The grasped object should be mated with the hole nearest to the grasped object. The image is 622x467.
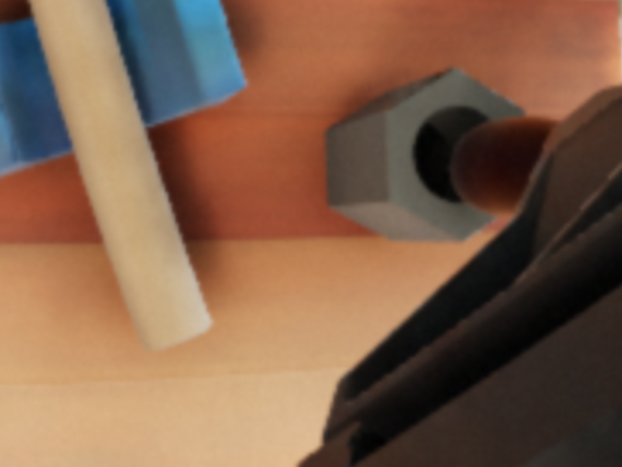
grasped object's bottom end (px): [488, 168]
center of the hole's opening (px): [459, 154]
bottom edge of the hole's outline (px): [467, 202]
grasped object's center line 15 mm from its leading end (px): [517, 167]
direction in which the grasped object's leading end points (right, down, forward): [-0.43, 0.06, 0.90]
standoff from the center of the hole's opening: 3.4 mm
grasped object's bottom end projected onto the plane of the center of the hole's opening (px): [481, 169]
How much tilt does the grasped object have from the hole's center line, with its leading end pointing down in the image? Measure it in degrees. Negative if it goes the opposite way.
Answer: -1.8
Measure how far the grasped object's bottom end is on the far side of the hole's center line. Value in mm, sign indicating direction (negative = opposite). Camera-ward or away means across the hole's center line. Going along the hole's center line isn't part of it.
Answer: +4.3
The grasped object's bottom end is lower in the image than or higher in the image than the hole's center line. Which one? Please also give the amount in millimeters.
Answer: 3.7 mm lower
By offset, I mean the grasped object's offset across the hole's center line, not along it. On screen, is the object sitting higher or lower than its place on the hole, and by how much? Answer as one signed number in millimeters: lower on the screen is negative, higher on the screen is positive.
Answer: -3.7 mm
